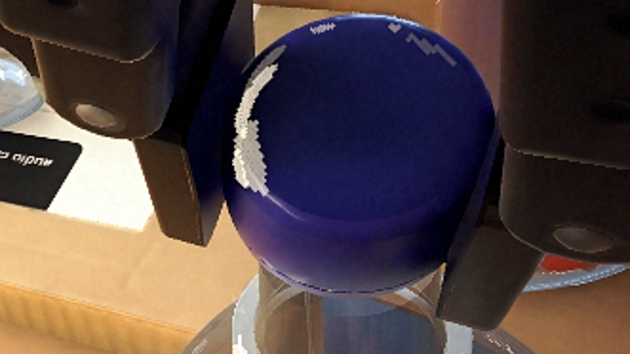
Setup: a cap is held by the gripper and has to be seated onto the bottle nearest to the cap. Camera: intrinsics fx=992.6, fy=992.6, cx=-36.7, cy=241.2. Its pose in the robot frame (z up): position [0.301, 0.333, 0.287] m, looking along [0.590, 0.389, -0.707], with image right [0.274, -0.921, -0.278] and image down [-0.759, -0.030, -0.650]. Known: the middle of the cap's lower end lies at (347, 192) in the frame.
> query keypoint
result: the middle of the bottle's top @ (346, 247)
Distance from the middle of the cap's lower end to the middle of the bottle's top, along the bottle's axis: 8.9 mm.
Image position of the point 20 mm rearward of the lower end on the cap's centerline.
(353, 124)
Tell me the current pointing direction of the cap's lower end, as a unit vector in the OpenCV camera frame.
[0.31, 0.34, 0.89]
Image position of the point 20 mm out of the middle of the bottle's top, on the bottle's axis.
(345, 140)
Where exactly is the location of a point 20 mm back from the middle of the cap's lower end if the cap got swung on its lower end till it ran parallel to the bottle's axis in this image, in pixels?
(346, 73)
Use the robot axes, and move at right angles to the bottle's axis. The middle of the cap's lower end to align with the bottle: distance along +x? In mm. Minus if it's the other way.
-1.8
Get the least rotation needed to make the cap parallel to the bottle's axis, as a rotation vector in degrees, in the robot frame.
[-3, 21, 0]
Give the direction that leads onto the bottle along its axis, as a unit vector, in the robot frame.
[0.00, 0.00, -1.00]
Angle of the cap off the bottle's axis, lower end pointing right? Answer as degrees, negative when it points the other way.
-2.2
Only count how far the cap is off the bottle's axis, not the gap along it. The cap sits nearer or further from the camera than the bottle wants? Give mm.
Further, 1.8 mm.
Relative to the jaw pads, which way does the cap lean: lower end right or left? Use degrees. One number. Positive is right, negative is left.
1.4
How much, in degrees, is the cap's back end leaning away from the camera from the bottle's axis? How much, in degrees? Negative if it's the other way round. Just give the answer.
-21.0
